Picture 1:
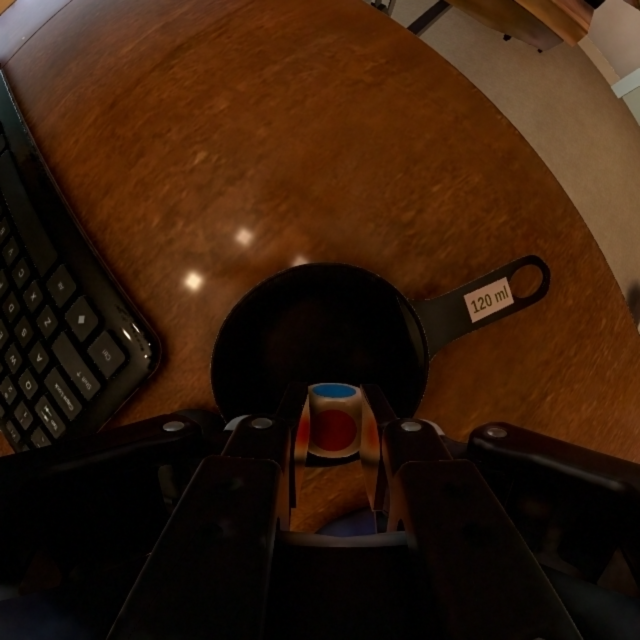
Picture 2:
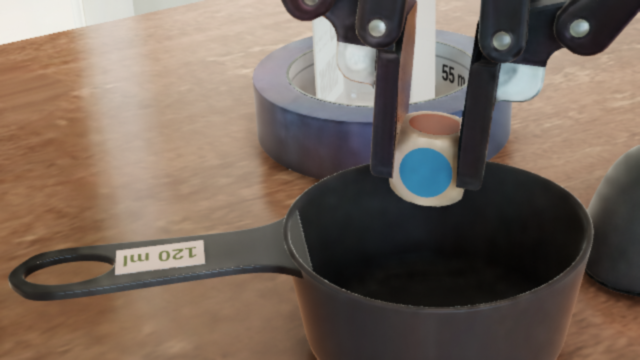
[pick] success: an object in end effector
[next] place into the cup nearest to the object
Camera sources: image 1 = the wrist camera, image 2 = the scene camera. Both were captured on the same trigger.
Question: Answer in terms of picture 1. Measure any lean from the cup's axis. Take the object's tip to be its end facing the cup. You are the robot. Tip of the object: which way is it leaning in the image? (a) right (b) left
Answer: a
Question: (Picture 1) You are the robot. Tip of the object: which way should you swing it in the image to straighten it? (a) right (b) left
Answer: b
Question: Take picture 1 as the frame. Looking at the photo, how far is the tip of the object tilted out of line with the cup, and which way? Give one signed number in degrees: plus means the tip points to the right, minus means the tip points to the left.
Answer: 6°
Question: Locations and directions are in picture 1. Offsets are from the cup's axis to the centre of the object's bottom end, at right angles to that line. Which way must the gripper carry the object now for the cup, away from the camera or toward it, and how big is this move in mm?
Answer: Toward the camera, 14.1 mm.
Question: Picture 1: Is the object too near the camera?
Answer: No
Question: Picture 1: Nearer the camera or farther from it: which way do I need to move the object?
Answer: Nearer the camera.
